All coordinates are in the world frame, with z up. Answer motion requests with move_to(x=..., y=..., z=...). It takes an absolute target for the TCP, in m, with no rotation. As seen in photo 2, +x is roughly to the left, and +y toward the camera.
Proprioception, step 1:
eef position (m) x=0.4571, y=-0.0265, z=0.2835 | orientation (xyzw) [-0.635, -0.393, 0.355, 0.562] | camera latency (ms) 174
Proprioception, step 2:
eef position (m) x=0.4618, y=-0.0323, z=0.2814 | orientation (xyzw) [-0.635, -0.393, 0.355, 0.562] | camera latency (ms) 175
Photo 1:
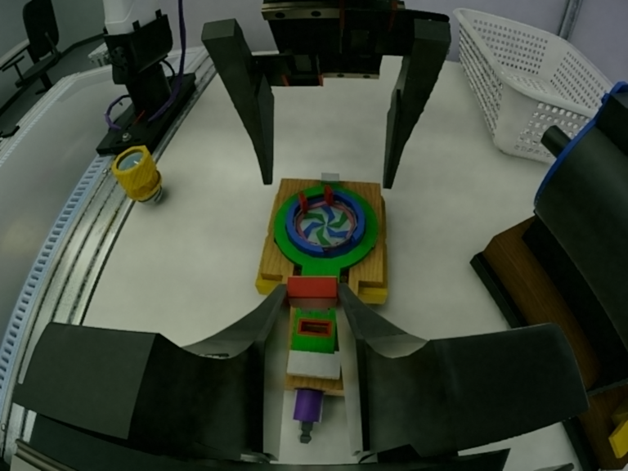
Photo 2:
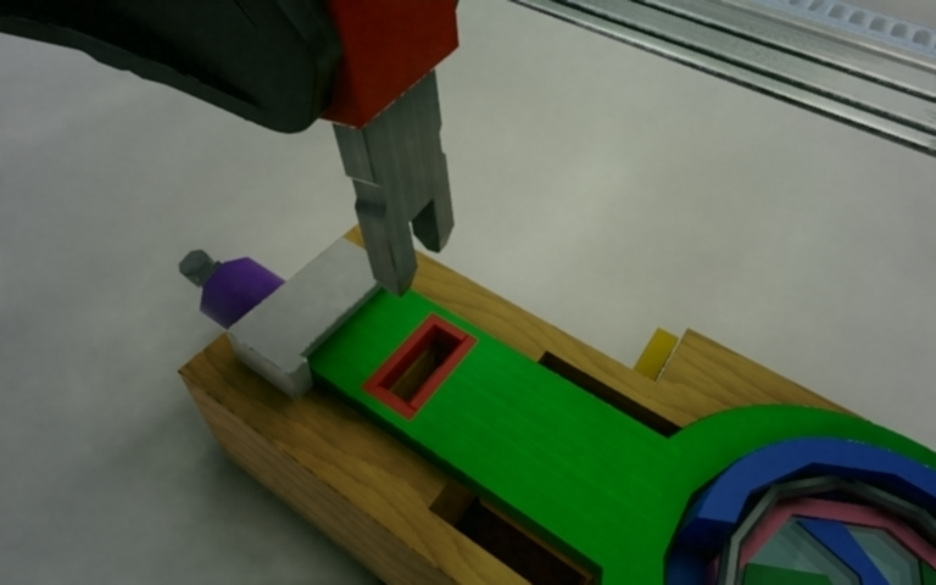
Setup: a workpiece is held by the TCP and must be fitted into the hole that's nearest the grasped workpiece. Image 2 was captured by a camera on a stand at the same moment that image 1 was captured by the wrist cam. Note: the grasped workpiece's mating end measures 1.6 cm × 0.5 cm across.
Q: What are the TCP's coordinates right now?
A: x=0.4618, y=-0.0323, z=0.2814

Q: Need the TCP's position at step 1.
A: x=0.4571, y=-0.0265, z=0.2835

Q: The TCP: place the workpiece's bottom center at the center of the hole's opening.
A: move_to(x=0.4614, y=-0.0339, z=0.2522)

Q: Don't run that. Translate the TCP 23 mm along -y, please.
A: move_to(x=0.4618, y=-0.0553, z=0.2814)
